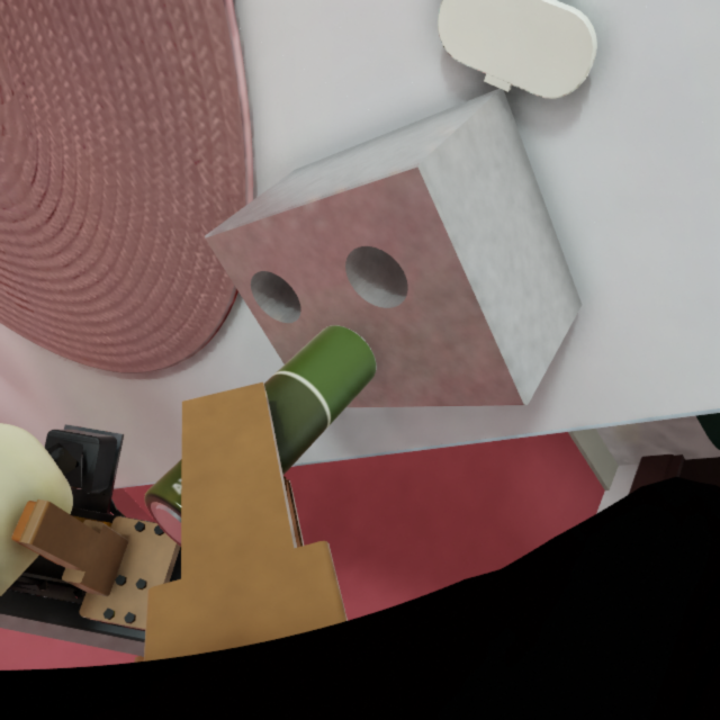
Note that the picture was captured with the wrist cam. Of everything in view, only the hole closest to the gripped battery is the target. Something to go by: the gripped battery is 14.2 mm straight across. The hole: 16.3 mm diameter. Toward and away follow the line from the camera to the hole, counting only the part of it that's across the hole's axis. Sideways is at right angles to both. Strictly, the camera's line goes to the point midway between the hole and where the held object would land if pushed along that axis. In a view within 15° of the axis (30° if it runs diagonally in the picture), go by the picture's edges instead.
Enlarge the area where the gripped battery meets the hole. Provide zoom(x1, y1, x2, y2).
zoom(250, 210, 510, 470)
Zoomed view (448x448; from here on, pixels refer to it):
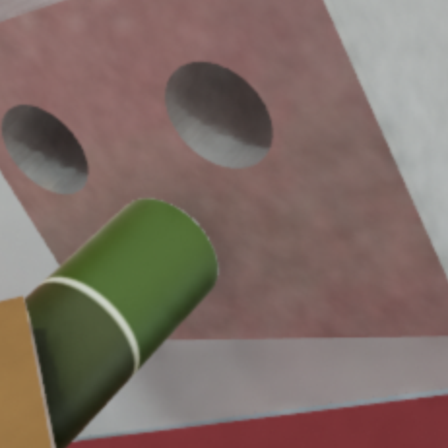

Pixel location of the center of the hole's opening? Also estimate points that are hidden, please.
x=217, y=116

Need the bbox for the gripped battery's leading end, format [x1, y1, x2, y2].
[132, 192, 224, 284]

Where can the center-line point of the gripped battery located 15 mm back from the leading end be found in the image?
x=101, y=314

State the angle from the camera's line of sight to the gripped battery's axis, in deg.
52

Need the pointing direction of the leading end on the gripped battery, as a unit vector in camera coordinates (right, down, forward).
[0.55, -0.57, 0.61]

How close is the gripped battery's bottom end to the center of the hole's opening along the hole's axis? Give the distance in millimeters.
20.8 mm

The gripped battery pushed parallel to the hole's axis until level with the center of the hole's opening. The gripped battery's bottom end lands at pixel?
x=260, y=144

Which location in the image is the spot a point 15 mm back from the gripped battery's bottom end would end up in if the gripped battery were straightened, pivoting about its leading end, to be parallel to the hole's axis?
x=107, y=320

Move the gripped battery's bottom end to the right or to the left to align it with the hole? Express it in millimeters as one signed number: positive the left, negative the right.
6.6

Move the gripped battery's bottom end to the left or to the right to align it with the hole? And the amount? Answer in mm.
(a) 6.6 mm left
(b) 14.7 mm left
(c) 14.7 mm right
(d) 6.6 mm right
a

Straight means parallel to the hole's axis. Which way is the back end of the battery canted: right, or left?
It's canted left.
